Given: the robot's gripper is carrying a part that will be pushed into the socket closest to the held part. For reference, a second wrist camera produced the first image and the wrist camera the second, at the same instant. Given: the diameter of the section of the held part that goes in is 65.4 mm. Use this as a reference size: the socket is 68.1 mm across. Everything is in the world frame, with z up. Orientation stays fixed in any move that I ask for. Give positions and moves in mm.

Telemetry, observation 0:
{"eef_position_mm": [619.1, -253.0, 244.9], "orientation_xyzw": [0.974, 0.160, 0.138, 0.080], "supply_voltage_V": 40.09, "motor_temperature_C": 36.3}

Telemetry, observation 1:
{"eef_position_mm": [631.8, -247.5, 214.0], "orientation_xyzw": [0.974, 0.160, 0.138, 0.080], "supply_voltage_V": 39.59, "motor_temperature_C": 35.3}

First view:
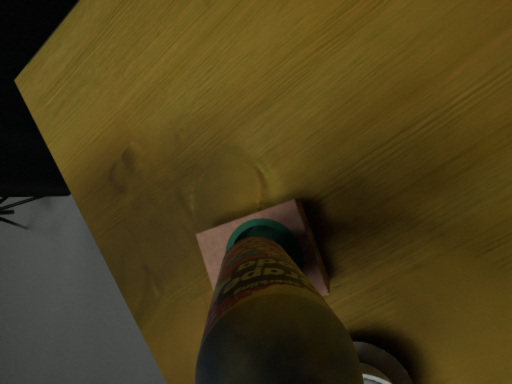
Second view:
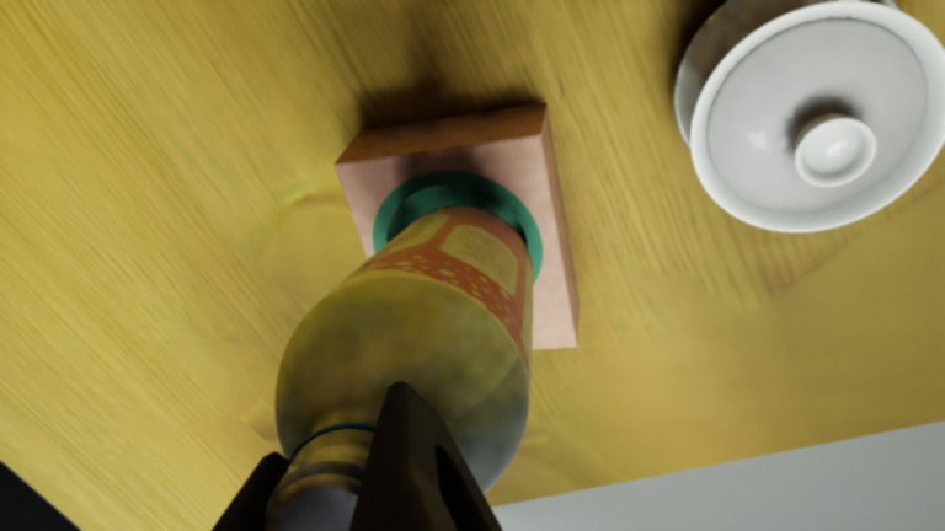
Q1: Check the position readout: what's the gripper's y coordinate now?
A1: -247.5

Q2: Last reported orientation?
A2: [0.974, 0.160, 0.138, 0.080]

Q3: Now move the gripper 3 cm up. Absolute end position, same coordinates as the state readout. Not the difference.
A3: [631.8, -247.5, 244.0]
